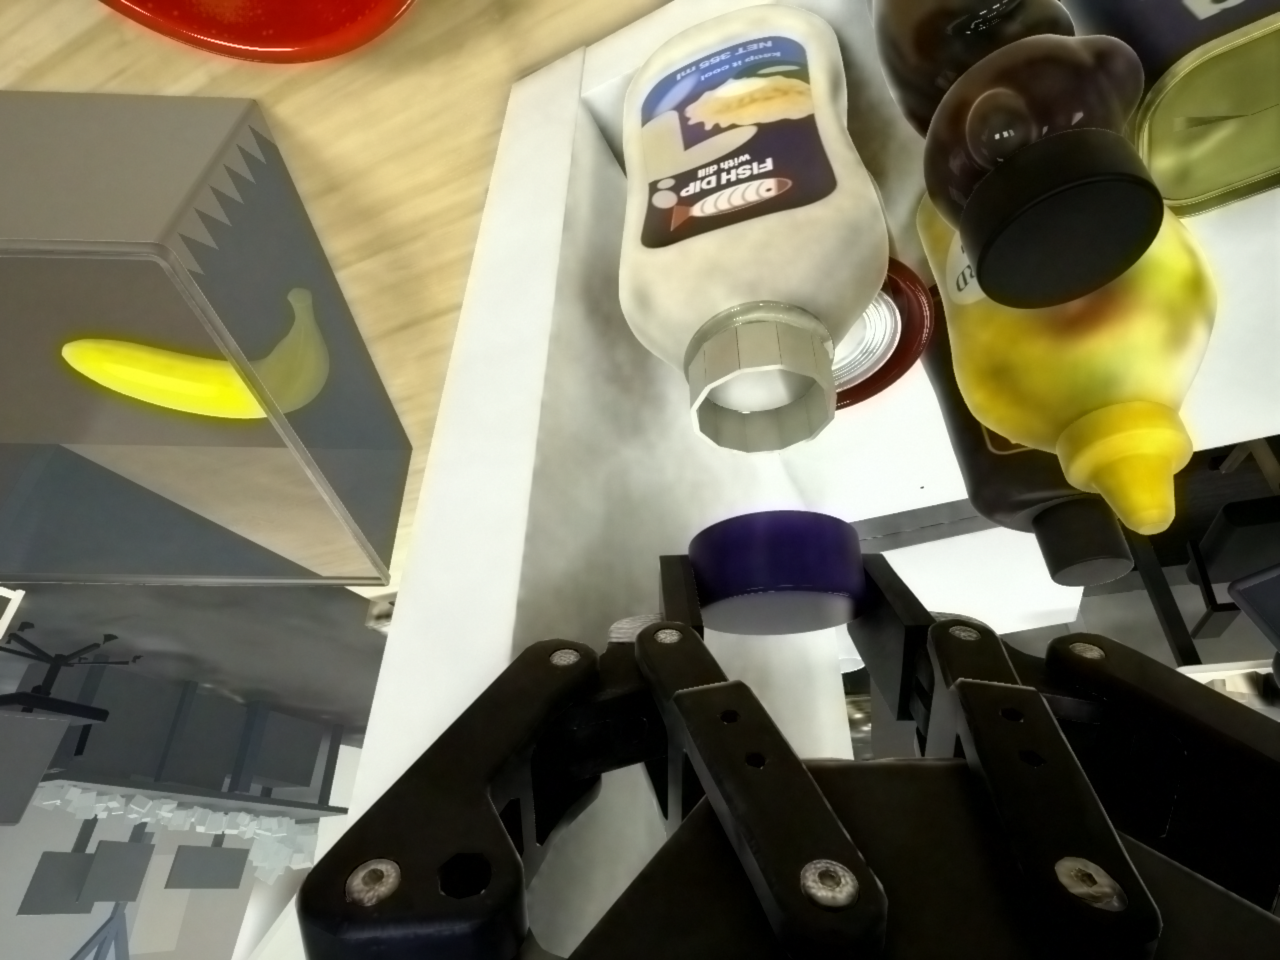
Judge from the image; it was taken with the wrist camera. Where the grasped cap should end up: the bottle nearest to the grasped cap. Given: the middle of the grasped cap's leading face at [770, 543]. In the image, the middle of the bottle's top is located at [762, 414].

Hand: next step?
Tilt the grasped cap's back end 7° nearer to the camera, pivoting on its leading end. Move the grasped cap 1.6 mm to the right and 11.5 mm nearer to the camera. Then guide it straight on.
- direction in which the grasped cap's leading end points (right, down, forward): [-0.01, -0.90, 0.44]
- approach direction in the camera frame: [0.01, -0.84, 0.54]
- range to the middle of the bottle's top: 17.3 cm
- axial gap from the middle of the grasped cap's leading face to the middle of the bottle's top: 30.1 mm
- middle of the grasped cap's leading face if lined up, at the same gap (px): [774, 519]
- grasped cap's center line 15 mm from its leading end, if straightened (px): [776, 601]
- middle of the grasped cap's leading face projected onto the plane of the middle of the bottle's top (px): [759, 441]
